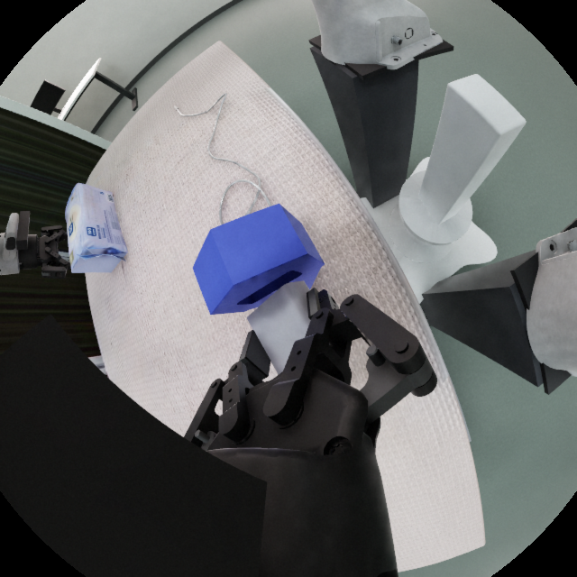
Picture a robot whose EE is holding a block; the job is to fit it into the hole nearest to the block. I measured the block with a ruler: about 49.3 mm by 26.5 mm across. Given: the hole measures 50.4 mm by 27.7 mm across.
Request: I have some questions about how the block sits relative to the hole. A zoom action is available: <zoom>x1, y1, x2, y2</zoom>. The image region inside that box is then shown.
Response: <zoom>220, 240, 350, 370</zoom>
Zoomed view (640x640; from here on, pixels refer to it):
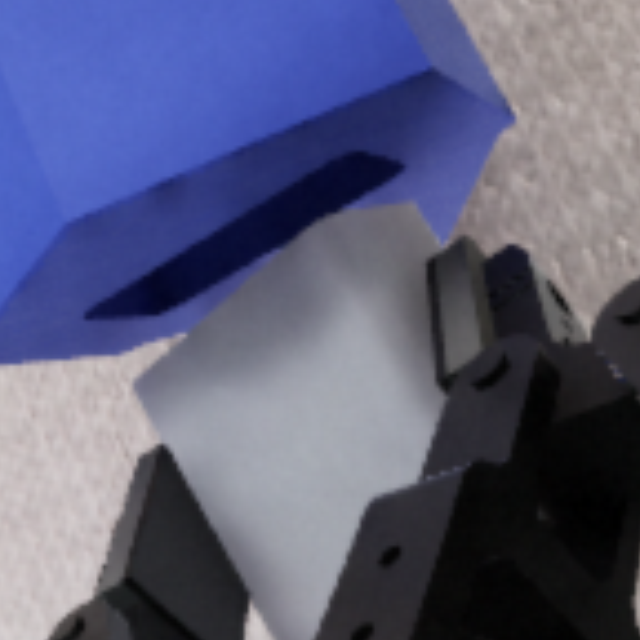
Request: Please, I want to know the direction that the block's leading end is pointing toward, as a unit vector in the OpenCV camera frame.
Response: [-0.50, -0.83, 0.25]
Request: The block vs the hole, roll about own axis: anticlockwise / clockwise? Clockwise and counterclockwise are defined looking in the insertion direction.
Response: anticlockwise
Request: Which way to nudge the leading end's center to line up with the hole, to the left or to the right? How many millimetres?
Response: 0.4 mm right
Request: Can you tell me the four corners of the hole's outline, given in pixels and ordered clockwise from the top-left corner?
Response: [71, 320], [352, 147], [413, 166], [162, 316]
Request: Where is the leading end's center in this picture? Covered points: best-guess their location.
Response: [269, 298]
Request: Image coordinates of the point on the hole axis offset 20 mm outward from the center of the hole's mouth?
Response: [303, 360]
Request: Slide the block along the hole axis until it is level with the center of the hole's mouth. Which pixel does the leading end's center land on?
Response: [245, 248]
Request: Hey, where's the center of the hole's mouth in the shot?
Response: [245, 241]
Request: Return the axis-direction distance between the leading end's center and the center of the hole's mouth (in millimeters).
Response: 8.7
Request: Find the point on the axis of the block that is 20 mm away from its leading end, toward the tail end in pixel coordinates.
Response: [335, 410]
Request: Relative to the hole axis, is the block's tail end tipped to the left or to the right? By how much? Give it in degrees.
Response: 4° right
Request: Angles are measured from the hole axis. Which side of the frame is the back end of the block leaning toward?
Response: Right
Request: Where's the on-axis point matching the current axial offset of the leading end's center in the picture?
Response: [270, 292]
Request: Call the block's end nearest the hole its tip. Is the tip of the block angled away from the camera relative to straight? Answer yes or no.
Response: yes
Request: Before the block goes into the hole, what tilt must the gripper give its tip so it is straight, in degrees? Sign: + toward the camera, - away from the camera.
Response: +3°
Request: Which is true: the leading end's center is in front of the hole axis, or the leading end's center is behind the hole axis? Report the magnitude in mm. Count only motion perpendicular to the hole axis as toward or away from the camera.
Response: Can't tell exactly from this view: somewhere between 3.0 mm in front and 10.0 mm behind. A closer look or another angle would help.
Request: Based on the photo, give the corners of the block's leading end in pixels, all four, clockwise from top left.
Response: [120, 391], [322, 213], [425, 199], [229, 362]
